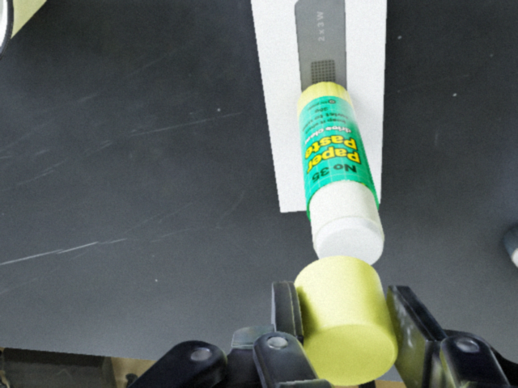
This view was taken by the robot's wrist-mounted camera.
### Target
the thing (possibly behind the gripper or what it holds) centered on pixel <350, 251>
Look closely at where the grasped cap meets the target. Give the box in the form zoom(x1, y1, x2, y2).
zoom(220, 170, 420, 370)
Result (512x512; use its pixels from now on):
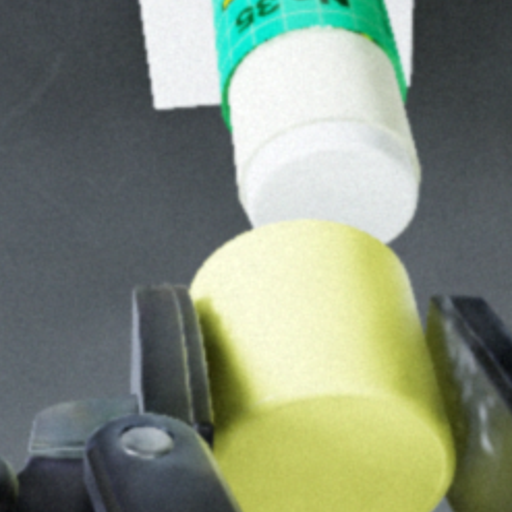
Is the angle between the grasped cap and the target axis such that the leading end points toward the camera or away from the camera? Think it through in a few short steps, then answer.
If it were straight, the grasped cap would be seen about 51° from end-on
It's seen about 44° from end-on
Its back end leans 51 - 44 = 7° toward the camera, so its leading end points away from the camera
=> away
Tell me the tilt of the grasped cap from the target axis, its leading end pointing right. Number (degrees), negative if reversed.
-2
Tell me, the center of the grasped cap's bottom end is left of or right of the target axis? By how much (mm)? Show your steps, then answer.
Leading end at (298, 303), target at (333, 207)
Gap along the axis ≈ 17.2 mm
Pushed straight on, it lands at (285, 213)
Its miss has a component of 47.8 px left
Scale that way ≈ 6.87 px/mm
Offset = 47.8 / 6.87 = 7.0 mm
=> left, 7.0 mm
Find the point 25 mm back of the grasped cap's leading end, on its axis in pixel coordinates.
(324, 449)
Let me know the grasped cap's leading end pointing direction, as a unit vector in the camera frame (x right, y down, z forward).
[0.01, -0.54, 0.84]
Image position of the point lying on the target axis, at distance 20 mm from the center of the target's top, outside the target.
(352, 314)
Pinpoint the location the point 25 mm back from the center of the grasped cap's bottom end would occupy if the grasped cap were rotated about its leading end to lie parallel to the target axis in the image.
(321, 464)
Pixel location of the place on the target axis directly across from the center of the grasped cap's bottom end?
(349, 298)
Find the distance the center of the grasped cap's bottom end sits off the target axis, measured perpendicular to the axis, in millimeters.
7.0 mm
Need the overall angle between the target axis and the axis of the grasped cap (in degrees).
7 deg
